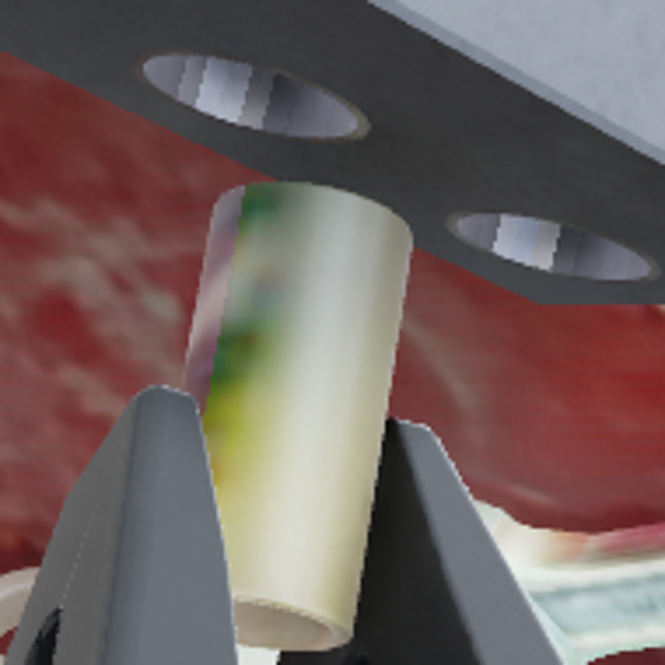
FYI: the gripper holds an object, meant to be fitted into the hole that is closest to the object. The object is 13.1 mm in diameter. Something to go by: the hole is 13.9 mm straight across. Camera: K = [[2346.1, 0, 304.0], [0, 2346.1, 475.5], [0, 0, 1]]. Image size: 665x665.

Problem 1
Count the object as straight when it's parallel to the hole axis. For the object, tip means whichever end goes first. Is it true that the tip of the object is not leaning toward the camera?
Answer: Yes
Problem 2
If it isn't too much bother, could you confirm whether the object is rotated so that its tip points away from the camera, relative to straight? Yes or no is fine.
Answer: Yes
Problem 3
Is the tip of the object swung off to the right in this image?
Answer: No.
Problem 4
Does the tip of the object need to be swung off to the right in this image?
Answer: Yes.
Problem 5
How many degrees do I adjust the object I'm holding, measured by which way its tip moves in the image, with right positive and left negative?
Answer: 5°
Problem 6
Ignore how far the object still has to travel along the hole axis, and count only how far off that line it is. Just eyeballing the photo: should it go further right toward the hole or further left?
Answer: It should go further left.
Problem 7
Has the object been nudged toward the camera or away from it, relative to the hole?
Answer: Away from it
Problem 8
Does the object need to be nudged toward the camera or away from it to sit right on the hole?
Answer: Toward it
